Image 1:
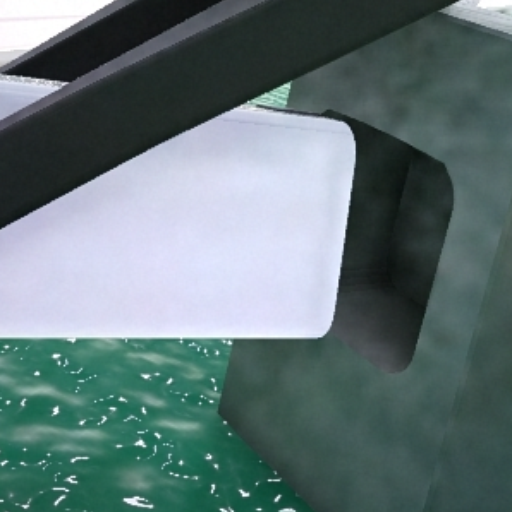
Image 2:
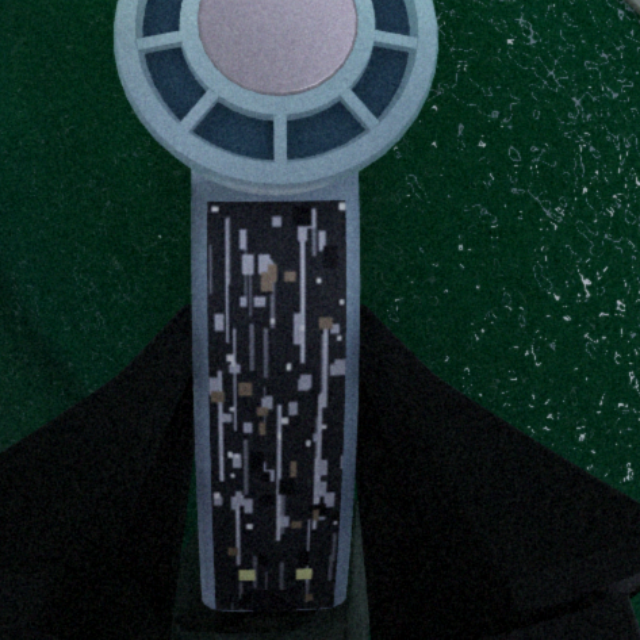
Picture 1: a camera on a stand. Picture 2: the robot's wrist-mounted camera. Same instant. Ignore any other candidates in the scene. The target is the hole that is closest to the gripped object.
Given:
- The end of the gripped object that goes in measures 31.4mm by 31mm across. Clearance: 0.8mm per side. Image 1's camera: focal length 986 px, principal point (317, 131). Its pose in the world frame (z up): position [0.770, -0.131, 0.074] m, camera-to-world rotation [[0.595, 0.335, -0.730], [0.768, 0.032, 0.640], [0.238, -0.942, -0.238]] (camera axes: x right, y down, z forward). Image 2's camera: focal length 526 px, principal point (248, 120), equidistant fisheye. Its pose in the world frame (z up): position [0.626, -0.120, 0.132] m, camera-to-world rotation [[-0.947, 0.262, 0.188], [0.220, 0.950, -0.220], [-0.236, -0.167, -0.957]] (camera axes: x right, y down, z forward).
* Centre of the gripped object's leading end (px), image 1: (295, 214)
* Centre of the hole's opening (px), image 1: (357, 235)
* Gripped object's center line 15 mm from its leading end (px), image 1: (201, 208)
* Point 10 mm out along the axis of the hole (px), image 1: (304, 237)
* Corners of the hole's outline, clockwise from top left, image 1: (314, 99), (463, 169), (404, 388), (271, 288)
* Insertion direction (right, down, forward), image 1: [0.77, 0.03, 0.64]
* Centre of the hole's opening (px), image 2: (252, 592)
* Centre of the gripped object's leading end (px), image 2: (272, 572)
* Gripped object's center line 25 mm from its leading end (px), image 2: (273, 489)
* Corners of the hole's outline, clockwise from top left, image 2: (207, 559), (326, 551), (312, 630), (167, 630)
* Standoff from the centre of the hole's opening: 7 mm
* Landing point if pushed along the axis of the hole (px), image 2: (279, 592)
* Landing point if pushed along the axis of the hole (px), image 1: (331, 213)

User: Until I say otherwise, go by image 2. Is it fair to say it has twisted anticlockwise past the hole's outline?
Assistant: Yes

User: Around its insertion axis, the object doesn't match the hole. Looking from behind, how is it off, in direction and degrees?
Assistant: Counter-clockwise by 11.3°

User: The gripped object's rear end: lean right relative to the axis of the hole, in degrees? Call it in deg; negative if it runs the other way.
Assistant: 11.8

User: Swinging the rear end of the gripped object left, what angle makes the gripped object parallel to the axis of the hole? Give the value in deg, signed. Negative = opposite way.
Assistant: 11.8

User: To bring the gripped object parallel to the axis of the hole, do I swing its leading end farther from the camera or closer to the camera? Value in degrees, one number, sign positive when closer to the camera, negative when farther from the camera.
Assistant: 4.4

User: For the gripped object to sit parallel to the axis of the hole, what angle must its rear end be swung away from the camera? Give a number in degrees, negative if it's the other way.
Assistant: 4.4

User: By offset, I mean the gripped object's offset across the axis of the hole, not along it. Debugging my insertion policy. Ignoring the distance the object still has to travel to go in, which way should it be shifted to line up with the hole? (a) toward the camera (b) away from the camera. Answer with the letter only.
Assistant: b

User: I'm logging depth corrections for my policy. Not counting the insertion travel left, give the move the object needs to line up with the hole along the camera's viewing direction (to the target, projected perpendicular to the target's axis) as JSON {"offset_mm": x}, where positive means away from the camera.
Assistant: {"offset_mm": 3}

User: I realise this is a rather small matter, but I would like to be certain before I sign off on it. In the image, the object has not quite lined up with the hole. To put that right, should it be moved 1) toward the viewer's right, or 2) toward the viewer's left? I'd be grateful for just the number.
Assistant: 2
